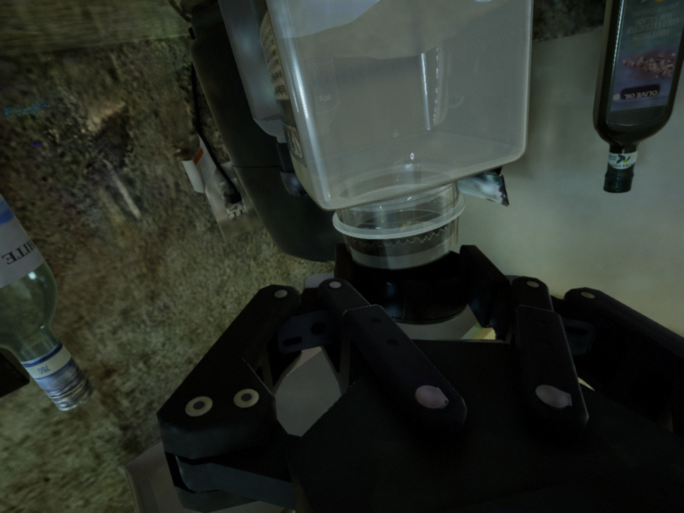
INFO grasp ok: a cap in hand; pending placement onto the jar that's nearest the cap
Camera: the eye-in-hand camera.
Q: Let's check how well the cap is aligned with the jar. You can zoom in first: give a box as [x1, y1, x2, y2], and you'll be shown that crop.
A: [280, 120, 520, 360]
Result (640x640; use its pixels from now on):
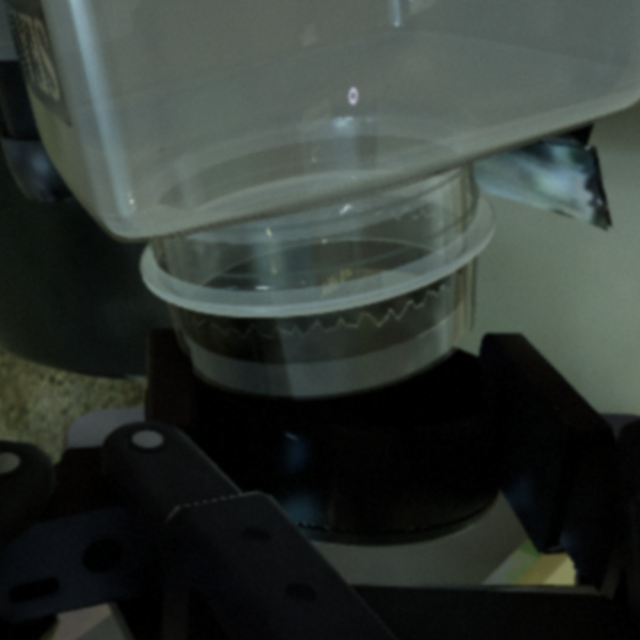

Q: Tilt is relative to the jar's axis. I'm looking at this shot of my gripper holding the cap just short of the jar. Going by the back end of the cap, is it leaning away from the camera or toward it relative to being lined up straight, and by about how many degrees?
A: Toward the camera, 10°

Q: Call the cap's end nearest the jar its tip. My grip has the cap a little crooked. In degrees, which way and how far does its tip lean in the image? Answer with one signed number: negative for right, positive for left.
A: -12°

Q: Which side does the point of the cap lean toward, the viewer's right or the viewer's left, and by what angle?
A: The viewer's right, 12°

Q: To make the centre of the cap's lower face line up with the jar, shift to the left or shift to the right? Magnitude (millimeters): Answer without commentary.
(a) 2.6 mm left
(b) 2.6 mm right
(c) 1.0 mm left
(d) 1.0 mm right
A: a

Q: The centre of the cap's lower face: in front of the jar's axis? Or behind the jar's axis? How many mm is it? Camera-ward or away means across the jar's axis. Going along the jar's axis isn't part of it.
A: In front, 1.3 mm
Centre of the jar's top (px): (323, 325)
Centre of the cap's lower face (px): (344, 368)
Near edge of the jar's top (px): (331, 399)
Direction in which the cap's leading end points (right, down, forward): [0.02, -0.95, -0.32]
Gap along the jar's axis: 8.1 mm
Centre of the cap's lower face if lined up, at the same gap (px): (328, 366)
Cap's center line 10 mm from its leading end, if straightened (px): (350, 418)
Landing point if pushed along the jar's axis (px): (339, 326)
